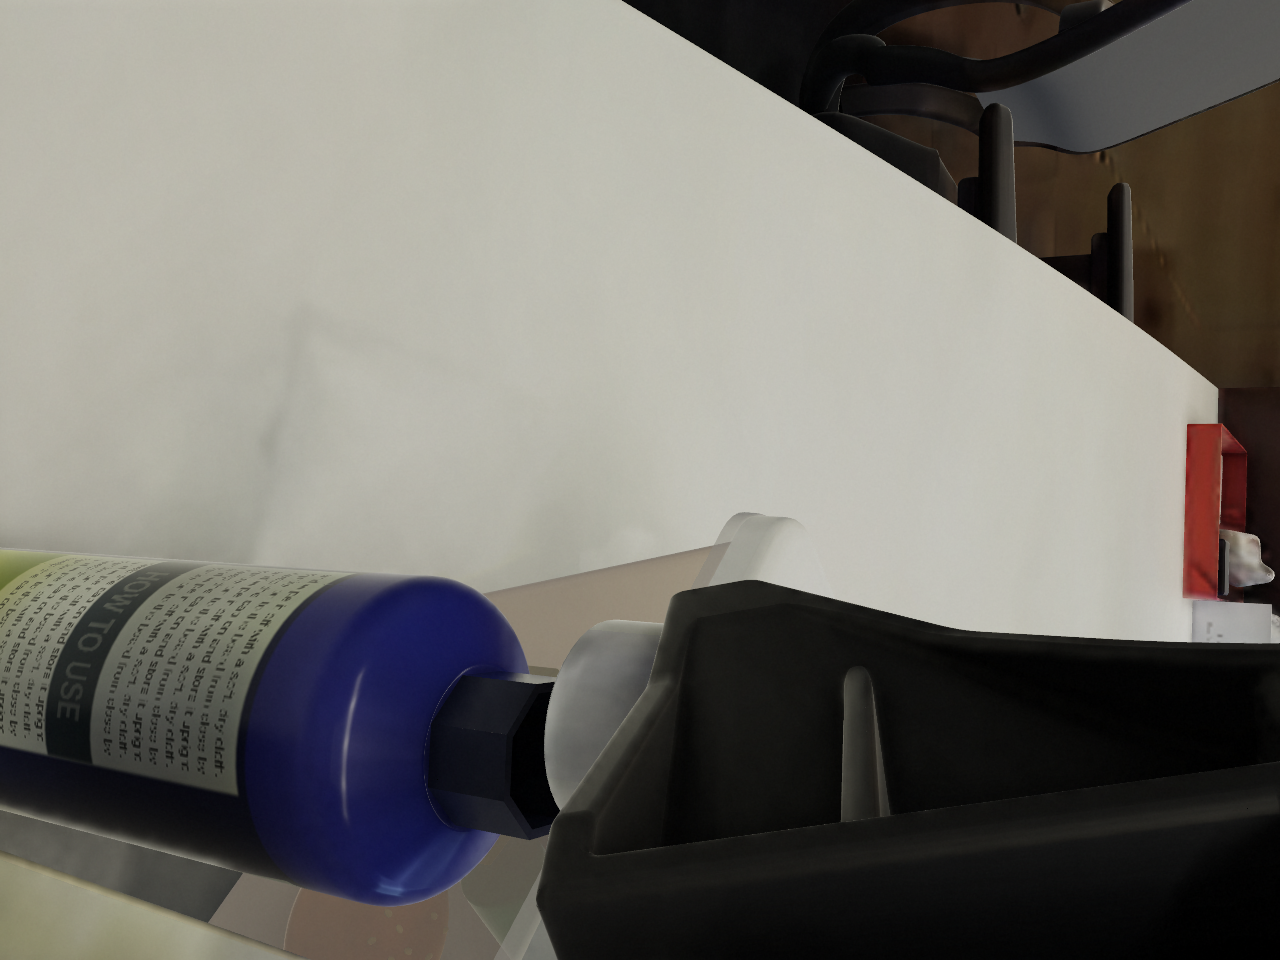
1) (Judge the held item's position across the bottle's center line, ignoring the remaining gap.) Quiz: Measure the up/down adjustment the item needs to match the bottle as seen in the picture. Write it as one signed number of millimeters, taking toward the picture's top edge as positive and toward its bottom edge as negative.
-6.0 mm
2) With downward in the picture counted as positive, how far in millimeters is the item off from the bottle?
-6.0 mm
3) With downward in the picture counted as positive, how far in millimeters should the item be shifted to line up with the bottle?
+6.0 mm
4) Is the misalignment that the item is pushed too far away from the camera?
No
